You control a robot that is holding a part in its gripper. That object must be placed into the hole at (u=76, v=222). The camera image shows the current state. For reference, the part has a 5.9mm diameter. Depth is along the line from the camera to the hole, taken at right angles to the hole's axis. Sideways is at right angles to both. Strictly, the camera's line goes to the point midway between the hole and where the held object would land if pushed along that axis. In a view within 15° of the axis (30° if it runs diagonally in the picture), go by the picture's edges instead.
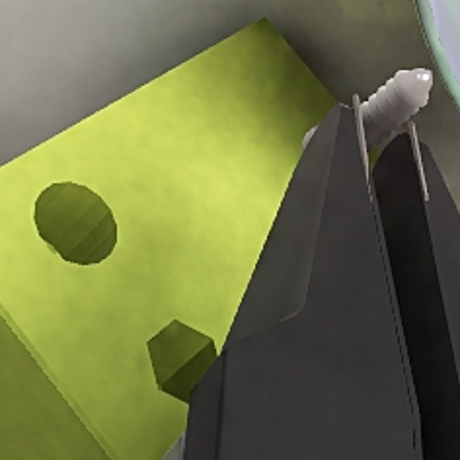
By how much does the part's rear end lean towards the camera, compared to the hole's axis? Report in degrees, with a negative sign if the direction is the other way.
4

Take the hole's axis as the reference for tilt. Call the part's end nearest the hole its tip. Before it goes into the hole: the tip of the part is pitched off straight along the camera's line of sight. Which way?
Away from the lens

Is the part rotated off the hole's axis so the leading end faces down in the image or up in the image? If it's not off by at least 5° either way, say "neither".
neither

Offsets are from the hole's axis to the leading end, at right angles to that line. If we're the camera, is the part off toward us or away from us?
away from us

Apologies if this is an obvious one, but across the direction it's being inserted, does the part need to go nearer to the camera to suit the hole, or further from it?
nearer

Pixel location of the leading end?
(324, 164)

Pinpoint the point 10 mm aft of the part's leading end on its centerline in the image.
(392, 104)

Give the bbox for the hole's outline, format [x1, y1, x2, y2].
[33, 181, 116, 265]

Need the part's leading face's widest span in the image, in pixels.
71

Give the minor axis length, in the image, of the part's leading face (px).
48

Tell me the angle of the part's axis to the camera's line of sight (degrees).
47

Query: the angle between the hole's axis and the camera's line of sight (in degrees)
43

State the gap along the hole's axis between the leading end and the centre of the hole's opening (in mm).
22.4

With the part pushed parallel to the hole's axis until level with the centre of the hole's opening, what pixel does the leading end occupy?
(185, 294)

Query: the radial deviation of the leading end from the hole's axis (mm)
12.3
